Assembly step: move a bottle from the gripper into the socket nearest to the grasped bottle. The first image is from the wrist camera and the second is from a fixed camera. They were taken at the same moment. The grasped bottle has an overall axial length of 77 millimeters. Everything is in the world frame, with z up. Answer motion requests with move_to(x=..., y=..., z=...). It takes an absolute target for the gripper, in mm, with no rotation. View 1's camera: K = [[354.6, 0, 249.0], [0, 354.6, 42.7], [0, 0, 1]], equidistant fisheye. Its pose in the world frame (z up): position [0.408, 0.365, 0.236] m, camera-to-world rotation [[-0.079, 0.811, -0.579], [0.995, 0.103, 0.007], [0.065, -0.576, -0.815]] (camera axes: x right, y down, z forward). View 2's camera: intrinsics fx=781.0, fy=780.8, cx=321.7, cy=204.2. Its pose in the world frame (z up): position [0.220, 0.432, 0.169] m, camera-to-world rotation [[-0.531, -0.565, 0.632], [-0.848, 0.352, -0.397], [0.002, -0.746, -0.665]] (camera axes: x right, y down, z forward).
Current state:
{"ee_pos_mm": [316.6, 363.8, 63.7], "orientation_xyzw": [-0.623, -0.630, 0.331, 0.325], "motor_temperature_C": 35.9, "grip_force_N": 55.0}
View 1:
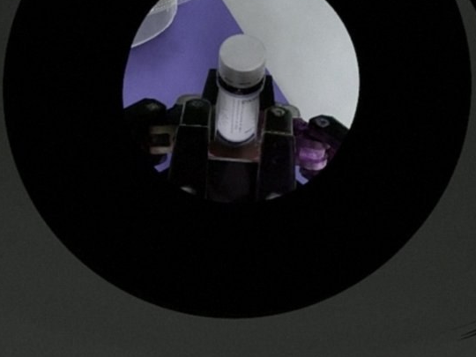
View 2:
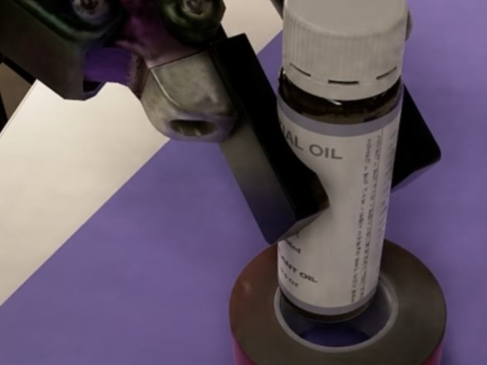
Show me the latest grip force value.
55.0 N

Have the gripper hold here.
move_to(x=316.6, y=363.8, z=63.7)

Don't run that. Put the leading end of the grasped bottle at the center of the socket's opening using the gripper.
move_to(x=313.3, y=363.7, z=61.2)
